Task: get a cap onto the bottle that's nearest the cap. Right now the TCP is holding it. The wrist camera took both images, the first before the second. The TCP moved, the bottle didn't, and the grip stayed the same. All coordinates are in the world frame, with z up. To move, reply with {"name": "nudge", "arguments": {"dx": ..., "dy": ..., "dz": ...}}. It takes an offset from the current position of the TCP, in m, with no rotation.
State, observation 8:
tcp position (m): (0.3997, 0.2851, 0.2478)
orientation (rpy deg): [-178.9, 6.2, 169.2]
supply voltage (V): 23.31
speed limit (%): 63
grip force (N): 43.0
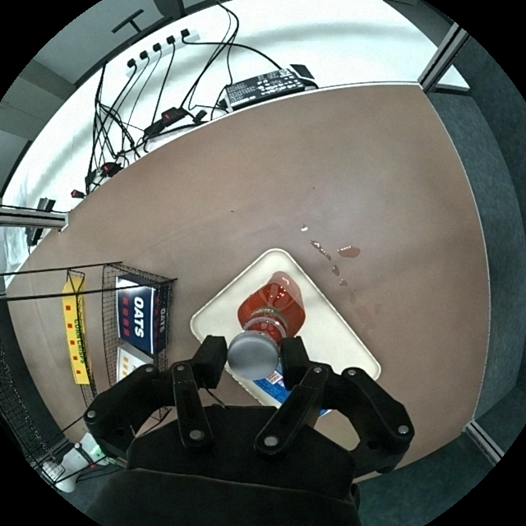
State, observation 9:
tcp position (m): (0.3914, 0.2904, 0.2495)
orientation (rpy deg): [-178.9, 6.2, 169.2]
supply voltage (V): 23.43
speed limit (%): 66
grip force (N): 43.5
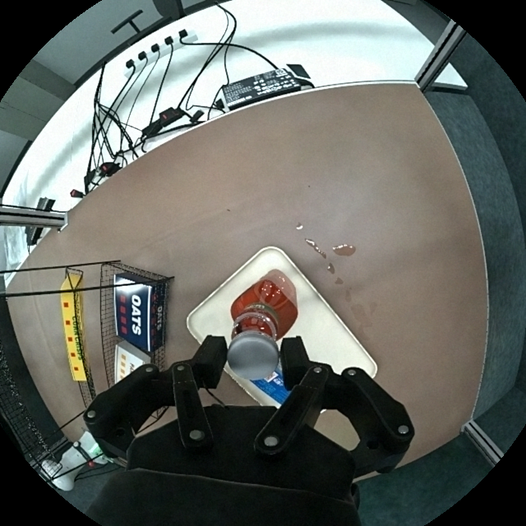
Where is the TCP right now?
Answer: (0.3914, 0.2904, 0.2495)
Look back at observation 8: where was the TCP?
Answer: (0.3997, 0.2851, 0.2478)
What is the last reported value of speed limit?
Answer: 66%
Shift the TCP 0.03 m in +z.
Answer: {"name": "nudge", "arguments": {"dx": 0.0000, "dy": 0.0000, "dz": 0.0300}}
